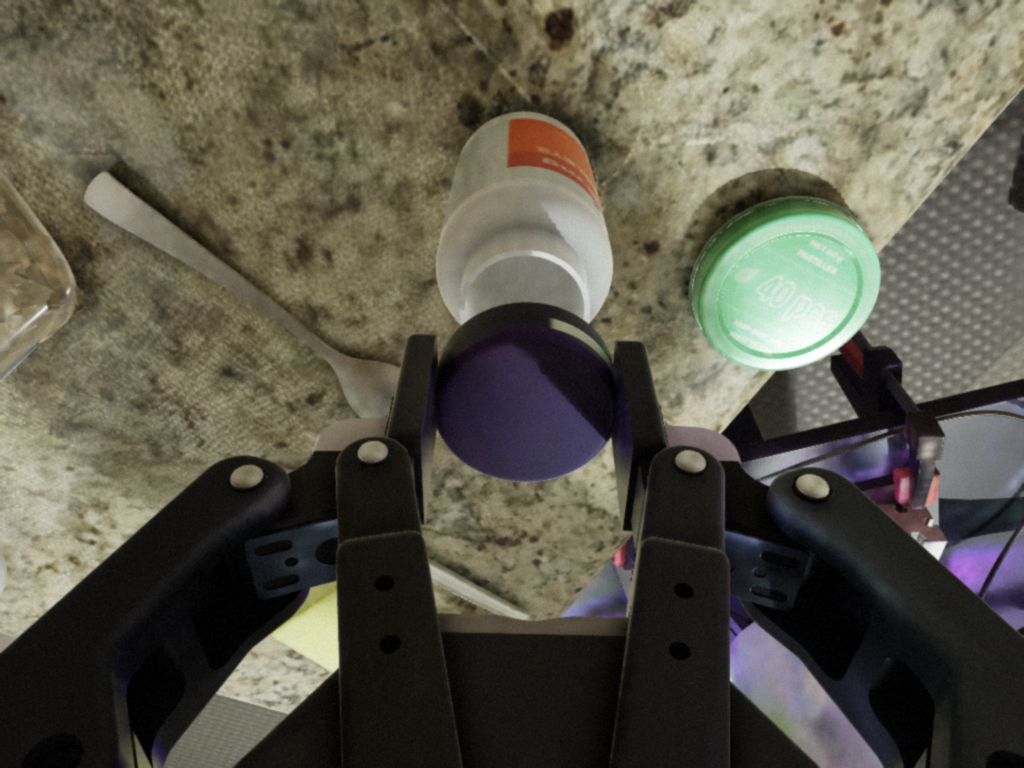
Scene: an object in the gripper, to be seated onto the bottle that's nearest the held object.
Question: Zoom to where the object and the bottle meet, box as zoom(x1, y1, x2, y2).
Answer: zoom(390, 210, 670, 490)
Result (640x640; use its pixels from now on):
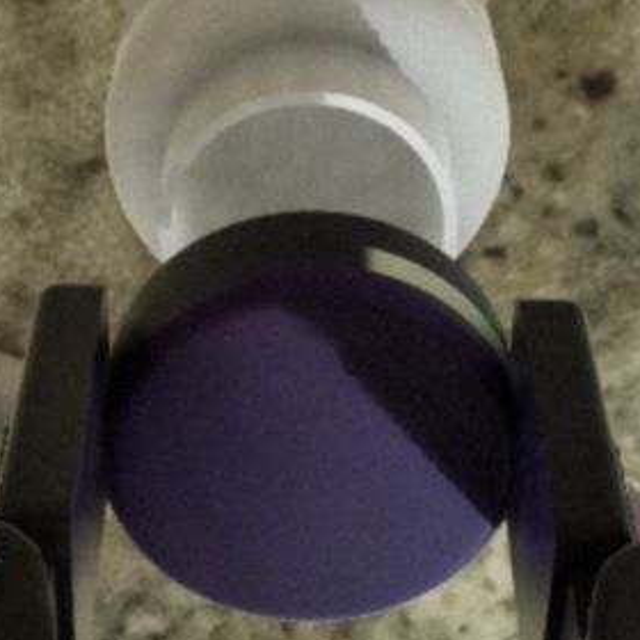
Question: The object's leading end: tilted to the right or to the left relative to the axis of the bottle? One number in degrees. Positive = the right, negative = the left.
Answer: 0
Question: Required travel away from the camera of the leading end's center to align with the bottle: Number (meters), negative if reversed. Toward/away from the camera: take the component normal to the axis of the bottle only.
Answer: -0.002
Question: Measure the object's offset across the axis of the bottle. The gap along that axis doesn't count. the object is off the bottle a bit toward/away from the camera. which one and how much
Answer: away, 2 mm
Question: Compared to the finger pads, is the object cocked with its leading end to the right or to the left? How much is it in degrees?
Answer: 0°
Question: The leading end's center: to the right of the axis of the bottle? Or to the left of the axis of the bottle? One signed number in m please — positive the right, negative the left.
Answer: 0.000
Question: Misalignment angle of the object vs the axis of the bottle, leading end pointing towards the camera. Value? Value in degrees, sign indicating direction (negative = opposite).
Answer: 0
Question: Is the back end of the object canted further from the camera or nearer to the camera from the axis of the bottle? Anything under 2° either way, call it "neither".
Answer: neither
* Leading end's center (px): [309, 384]
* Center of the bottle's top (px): [307, 230]
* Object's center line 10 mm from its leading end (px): [310, 444]
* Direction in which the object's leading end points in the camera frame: [0.01, -0.57, 0.82]
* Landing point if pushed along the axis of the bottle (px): [308, 245]
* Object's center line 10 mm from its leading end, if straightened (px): [310, 443]
